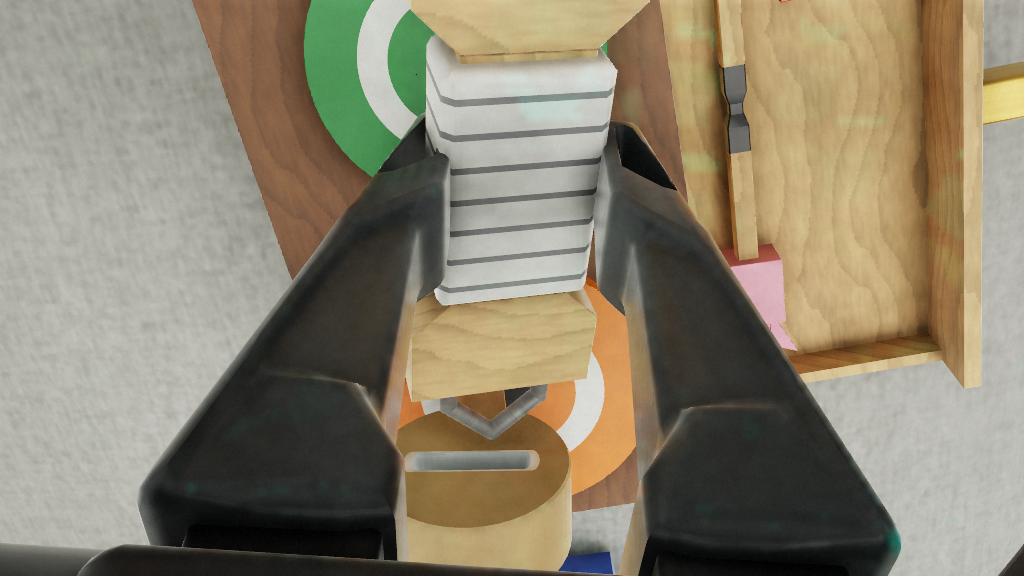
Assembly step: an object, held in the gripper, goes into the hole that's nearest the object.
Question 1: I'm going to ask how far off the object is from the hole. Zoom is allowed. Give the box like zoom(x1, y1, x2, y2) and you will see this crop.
zoom(300, 106, 770, 576)
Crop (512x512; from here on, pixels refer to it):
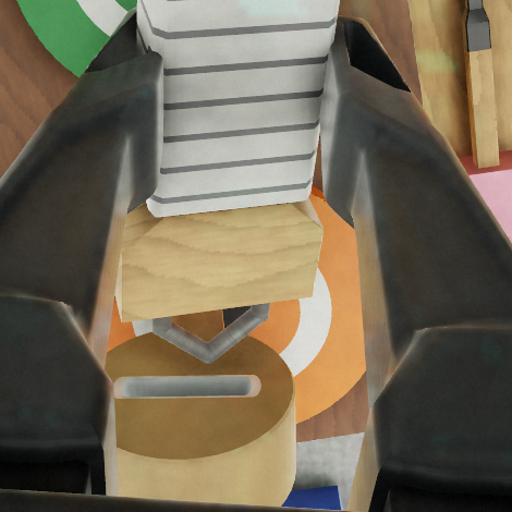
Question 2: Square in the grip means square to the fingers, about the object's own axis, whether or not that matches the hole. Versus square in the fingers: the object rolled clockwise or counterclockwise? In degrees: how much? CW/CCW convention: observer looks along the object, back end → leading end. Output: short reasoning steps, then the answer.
Across its leading end, its midline runs from (195, 361) to (220, 358)
Square in the fingers, that would run from (195, 359) to (220, 360)
So it's rolled about 16° counterclockwise
Final answer: counterclockwise, 16°
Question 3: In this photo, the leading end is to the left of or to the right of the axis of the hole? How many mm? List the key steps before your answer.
Leading end at (207, 359), hole at (186, 386)
Gap along the axis ≈ 2.3 mm
Pushed straight in, it lands at (208, 371)
Its miss has a component of 23.0 px right
Scale that way ≈ 6.12 px/mm
Offset = 23.0 / 6.12 = 3.8 mm
Final answer: right, 3.8 mm
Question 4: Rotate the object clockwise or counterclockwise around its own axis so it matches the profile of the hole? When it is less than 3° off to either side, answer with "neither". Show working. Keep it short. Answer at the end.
Across its leading end, its midline runs from (195, 361) to (220, 358)
Matched to the hole, that would run from (195, 359) to (220, 360)
So it's rolled about 16° counterclockwise
Final answer: clockwise
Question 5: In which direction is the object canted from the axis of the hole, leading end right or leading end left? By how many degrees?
left, 5°
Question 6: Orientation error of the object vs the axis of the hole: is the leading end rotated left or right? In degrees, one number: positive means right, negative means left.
-5
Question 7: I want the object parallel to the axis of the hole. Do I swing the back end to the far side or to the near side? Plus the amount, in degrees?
far side, 13°
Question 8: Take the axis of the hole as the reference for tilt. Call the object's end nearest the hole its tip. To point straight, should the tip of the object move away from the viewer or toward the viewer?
toward
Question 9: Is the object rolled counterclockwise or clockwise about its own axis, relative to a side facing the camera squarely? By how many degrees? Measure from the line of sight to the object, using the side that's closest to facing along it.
counterclockwise, 17°
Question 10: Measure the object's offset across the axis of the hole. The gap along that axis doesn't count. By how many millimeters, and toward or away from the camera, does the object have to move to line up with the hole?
3.7 mm toward the camera.
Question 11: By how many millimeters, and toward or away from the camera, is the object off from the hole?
3.7 mm away from the camera.
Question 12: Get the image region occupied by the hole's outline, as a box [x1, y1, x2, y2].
[121, 376, 251, 397]
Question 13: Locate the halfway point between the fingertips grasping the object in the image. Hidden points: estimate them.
(233, 70)
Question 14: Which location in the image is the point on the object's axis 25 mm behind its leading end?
(216, 246)
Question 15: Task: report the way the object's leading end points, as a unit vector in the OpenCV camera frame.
[-0.07, 0.77, 0.63]
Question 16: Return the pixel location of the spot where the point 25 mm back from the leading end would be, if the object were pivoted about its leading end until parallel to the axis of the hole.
(200, 226)
